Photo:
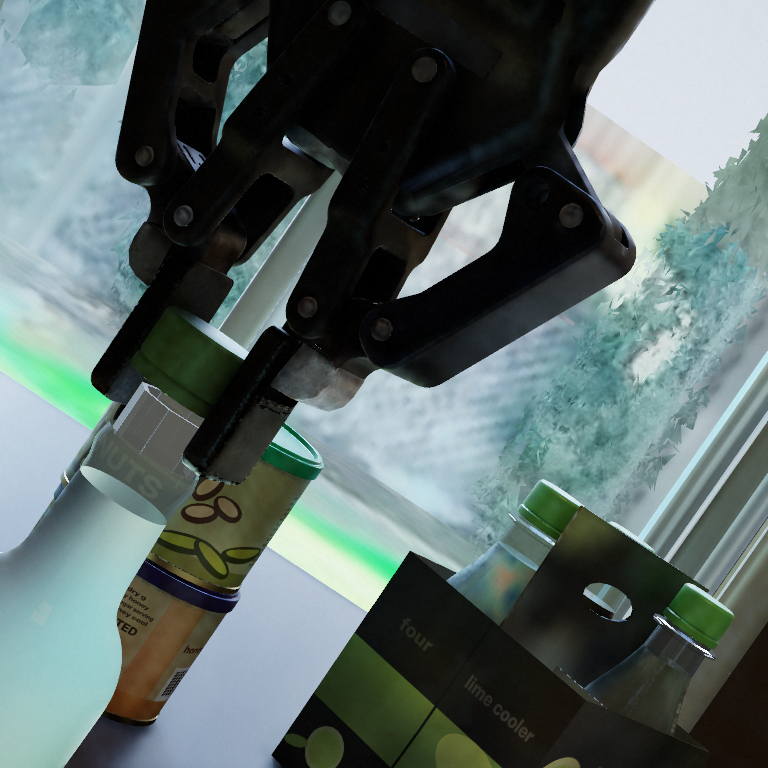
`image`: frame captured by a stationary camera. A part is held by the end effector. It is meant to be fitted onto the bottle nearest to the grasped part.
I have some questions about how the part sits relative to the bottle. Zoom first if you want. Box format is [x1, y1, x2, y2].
[90, 290, 280, 480]
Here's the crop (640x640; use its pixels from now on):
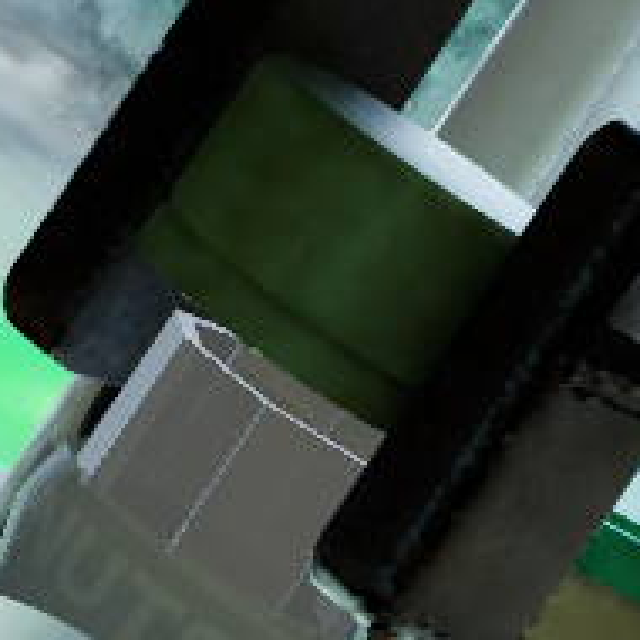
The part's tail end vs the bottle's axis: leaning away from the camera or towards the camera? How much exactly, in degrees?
away, 1°
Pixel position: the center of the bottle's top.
[308, 402]
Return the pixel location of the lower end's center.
[304, 352]
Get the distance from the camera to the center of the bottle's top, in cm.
45.9 cm
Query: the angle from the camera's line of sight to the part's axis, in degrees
82°
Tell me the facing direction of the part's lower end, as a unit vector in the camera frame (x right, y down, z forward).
[-0.57, 0.82, 0.07]
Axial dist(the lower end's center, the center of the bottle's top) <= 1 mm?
no
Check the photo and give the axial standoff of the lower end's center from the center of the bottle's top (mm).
3 mm
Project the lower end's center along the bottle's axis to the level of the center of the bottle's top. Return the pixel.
[281, 386]
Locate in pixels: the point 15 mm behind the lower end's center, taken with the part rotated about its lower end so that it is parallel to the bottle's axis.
[426, 170]
